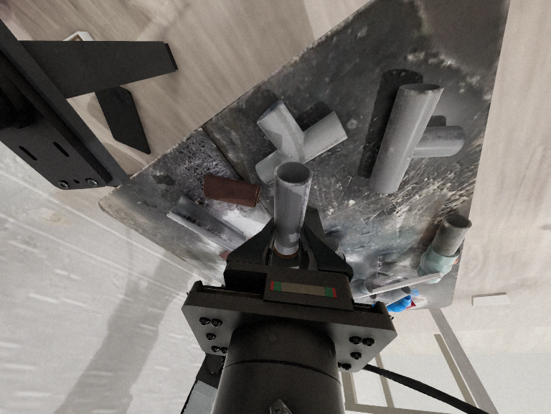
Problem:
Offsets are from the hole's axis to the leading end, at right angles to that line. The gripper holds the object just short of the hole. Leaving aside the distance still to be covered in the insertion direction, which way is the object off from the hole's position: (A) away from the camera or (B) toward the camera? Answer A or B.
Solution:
B
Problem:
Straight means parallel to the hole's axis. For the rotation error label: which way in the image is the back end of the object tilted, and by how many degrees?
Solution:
Right, 12.6°
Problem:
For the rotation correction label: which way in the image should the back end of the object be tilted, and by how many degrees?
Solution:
Left, 12.6°
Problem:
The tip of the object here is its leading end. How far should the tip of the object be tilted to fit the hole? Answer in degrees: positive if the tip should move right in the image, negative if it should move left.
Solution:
+12.6°
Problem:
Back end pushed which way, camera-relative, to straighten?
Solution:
Away from the camera.
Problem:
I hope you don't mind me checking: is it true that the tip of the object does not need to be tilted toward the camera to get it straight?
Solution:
No
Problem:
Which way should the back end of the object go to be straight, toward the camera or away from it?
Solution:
Away from the camera, by 8.9°.
